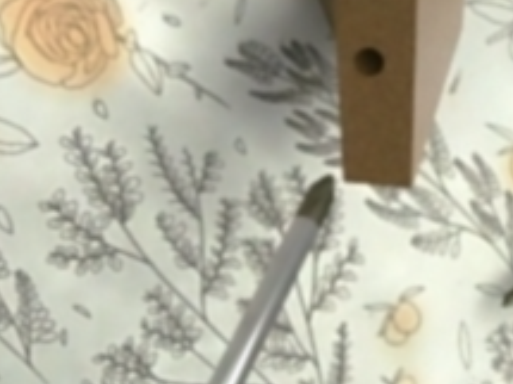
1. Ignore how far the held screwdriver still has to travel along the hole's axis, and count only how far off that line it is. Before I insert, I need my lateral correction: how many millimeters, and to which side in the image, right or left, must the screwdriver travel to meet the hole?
1.5 mm, left
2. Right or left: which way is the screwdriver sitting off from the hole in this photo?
right
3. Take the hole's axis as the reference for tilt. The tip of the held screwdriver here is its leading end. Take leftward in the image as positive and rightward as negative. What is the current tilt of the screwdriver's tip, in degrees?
-3°
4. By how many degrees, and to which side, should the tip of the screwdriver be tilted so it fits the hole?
3° to the left
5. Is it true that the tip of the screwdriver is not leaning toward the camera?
No
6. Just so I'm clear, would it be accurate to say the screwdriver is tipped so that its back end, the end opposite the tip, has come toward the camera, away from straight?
No
